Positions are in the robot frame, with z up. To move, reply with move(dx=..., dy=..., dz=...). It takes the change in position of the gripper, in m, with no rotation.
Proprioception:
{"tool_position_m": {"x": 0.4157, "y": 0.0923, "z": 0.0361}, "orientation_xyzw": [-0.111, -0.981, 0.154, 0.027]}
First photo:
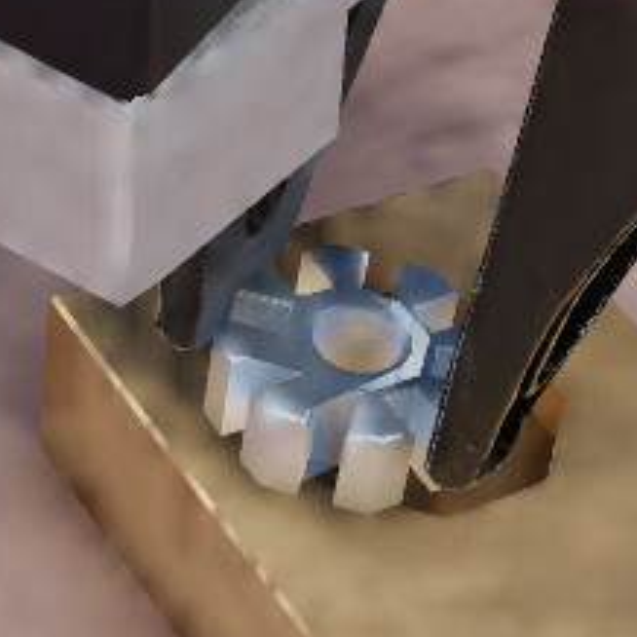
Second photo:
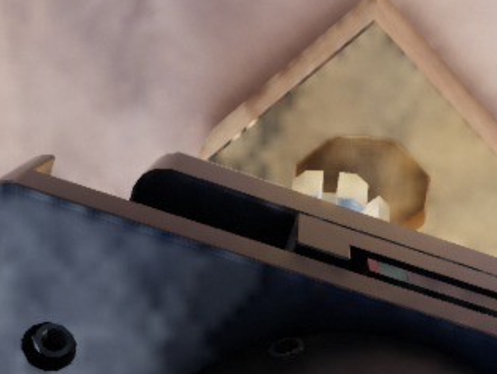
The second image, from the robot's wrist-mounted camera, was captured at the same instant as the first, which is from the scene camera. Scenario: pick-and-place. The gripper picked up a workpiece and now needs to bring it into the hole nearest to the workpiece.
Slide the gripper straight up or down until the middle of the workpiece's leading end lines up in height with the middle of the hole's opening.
move(dx=0.0000, dy=0.0000, dz=-0.0020)
